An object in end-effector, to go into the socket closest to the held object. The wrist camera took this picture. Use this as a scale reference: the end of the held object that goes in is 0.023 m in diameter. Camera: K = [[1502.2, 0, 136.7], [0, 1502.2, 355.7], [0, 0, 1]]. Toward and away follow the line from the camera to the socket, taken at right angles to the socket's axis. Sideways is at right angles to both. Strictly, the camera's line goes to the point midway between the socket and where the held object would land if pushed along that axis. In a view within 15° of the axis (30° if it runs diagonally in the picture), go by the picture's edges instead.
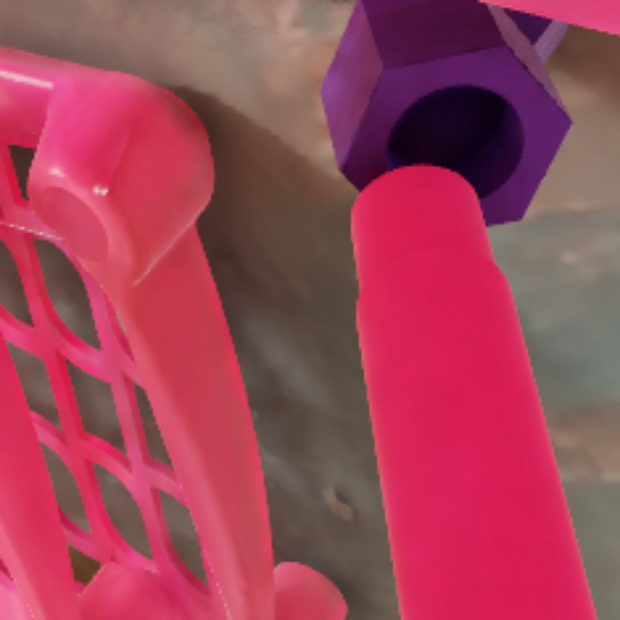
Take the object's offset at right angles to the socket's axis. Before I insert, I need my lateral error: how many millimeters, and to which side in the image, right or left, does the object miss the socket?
10.4 mm, left
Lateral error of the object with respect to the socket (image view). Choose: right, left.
Left
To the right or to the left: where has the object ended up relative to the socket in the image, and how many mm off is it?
To the left, 10.4 mm
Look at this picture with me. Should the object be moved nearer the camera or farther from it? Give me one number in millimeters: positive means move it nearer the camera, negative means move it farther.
+7.5 mm
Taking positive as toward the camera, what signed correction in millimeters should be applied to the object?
+7.5 mm
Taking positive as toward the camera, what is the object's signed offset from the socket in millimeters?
-7.5 mm
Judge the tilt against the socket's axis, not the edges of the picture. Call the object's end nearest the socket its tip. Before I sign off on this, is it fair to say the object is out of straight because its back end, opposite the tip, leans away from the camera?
Yes
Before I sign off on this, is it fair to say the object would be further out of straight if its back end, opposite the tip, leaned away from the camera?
Yes
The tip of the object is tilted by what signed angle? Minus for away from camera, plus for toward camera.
+8°
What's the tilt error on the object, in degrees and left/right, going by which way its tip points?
4° right
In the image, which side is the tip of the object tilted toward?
Right
